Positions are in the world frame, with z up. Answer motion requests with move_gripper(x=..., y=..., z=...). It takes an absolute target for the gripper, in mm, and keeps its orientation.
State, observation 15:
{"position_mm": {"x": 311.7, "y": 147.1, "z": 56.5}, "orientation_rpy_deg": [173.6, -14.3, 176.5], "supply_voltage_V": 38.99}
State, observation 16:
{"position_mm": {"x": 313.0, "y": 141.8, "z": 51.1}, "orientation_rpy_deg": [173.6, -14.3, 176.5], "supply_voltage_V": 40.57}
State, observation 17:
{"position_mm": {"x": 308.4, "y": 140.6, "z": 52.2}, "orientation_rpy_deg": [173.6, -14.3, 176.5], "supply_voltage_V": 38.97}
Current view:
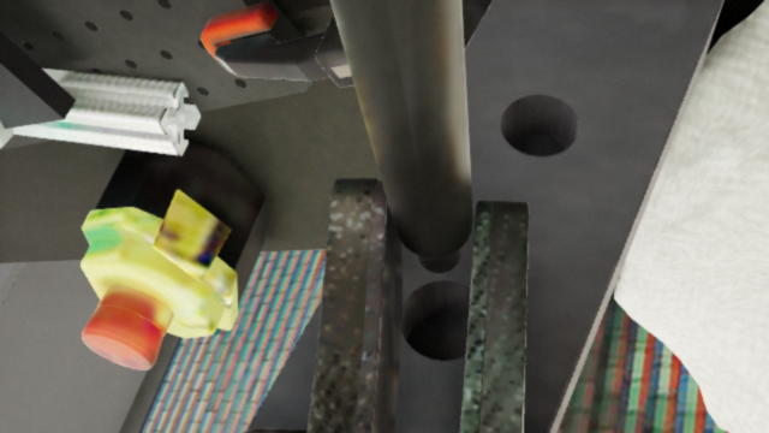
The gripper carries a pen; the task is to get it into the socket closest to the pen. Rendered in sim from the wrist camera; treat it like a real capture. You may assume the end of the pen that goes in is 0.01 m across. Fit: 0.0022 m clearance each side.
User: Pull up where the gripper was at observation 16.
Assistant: {"x": 313.0, "y": 141.8, "z": 51.1}
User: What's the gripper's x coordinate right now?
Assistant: 308.4 mm
